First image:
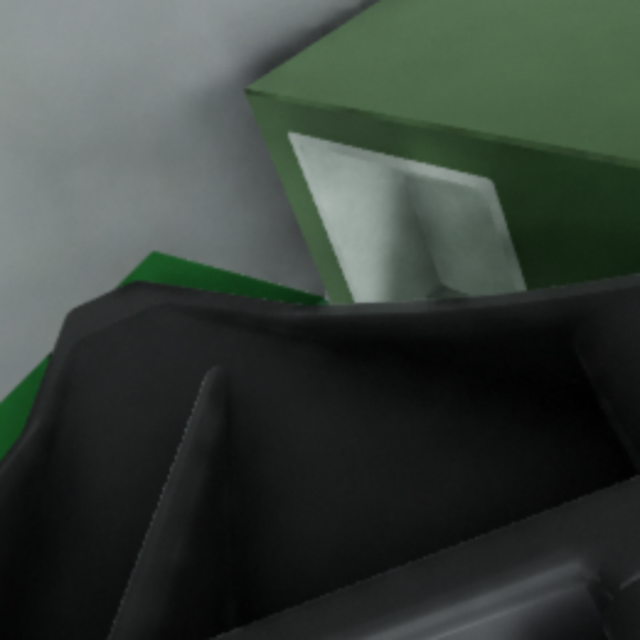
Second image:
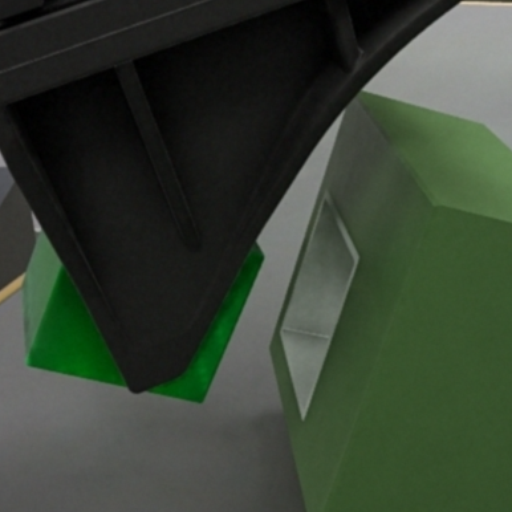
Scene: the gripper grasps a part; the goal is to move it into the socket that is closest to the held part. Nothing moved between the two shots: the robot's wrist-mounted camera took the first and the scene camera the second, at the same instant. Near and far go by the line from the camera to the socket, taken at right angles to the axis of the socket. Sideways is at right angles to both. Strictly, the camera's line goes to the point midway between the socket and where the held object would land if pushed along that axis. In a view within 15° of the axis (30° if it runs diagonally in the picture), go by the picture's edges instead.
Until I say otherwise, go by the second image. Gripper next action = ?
Swing the part's tail end 3° toward the bottom of the picture and 9° away from the viewer, pivoting on its leading end. Shift the part 3.5 mm toward the top of the picture and 0.6 mm toward the viewer. Then guide it straight in.
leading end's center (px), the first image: [294, 369]
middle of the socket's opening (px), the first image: [421, 277]
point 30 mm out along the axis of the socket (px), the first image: [271, 403]
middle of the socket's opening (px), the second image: [315, 299]
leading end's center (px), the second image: [216, 293]
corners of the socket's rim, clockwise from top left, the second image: [325, 197], [355, 261], [304, 410], [282, 329]
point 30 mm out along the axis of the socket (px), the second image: [192, 273]
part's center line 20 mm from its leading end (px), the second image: [134, 271]
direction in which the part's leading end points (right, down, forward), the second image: [0.87, 0.26, 0.43]
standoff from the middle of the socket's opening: 23.3 mm
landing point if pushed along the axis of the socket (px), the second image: [311, 313]
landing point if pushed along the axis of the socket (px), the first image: [407, 276]
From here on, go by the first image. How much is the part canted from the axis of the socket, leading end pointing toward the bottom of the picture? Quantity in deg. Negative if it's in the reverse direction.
-10
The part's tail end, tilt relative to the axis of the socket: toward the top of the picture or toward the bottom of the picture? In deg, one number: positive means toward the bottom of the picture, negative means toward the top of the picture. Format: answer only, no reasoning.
+10
